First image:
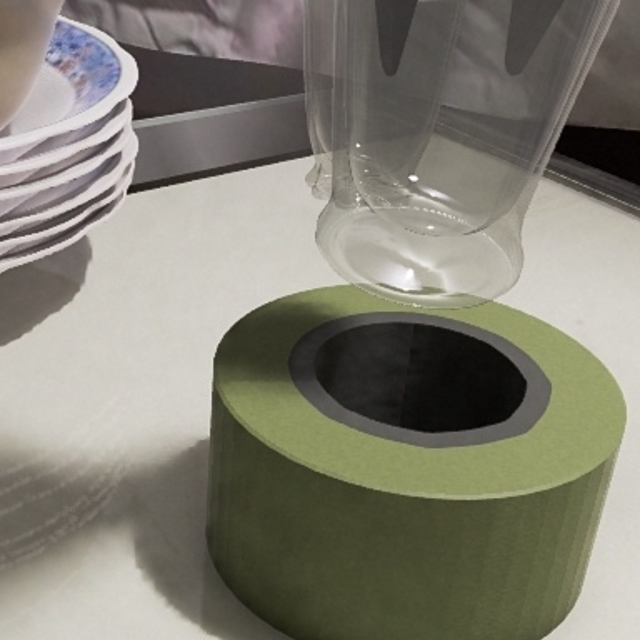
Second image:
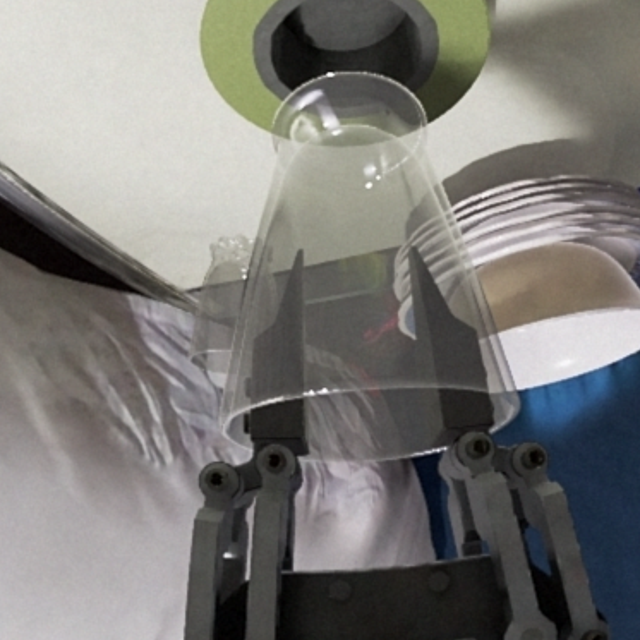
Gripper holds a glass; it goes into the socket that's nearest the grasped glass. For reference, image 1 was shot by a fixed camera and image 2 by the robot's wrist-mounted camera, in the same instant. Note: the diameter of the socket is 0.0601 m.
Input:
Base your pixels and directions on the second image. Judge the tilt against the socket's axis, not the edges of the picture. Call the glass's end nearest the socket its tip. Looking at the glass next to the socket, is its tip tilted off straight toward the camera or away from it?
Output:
Its tip is tilted off away from the camera.
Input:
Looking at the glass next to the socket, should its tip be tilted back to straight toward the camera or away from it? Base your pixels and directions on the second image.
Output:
Its tip should be tilted back toward the camera.
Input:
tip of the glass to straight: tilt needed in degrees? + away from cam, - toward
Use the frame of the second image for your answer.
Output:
-6°
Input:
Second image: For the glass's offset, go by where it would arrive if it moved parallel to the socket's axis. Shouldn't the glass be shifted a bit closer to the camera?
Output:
Yes
